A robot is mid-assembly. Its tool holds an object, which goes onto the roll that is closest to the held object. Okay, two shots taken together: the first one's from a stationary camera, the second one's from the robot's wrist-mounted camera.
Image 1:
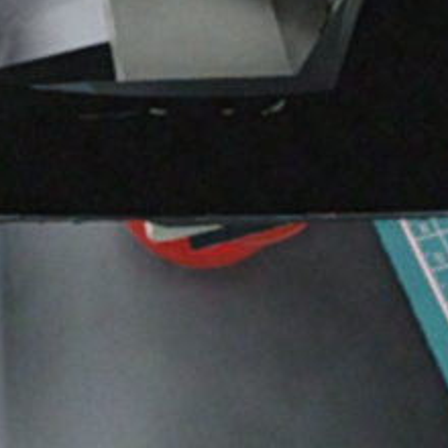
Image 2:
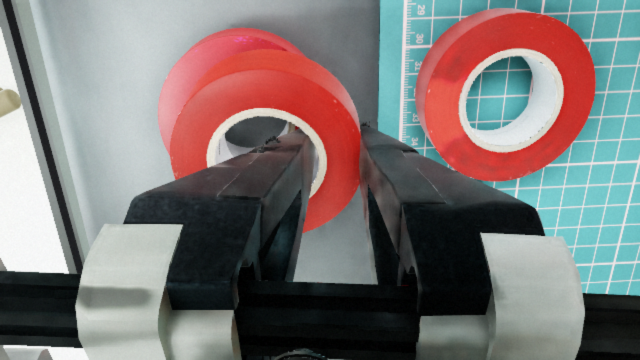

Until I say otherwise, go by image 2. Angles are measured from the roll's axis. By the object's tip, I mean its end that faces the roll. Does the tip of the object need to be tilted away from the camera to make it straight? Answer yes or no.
yes
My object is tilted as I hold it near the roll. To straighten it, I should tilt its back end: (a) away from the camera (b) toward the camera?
b
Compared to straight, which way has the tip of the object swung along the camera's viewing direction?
Toward the camera
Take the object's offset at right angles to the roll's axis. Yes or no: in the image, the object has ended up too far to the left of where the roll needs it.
No
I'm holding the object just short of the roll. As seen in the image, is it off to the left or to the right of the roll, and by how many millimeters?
To the right, 10 mm
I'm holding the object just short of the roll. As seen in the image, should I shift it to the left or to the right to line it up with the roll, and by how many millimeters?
To the left, 10 mm
